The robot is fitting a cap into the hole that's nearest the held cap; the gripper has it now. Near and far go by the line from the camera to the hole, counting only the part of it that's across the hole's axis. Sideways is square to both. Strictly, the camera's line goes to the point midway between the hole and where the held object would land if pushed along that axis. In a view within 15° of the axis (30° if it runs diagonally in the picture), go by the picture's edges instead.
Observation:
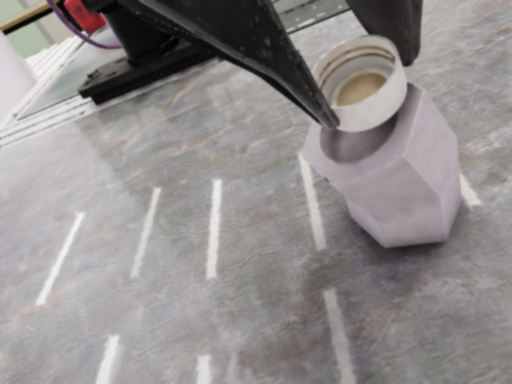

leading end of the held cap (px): (363, 97)
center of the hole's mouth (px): (356, 124)
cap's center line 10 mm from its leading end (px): (354, 79)
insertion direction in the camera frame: [0.65, 0.40, 0.64]
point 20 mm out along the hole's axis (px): (325, 93)
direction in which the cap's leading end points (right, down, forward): [0.51, 0.43, 0.75]
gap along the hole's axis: 4 mm
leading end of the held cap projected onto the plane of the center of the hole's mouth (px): (369, 104)
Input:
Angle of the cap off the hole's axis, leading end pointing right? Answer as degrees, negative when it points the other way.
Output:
-9
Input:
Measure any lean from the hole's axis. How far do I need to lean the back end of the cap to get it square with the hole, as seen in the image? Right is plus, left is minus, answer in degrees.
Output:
-9°
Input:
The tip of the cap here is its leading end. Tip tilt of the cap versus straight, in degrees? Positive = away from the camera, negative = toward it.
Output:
+5°
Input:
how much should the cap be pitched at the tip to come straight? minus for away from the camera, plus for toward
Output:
+5°
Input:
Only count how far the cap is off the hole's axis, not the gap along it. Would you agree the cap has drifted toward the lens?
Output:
No
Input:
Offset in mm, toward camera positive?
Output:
-3 mm
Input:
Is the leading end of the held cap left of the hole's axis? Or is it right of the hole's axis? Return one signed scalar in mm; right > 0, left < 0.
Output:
8
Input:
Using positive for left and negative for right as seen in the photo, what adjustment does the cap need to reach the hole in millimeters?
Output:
+8 mm
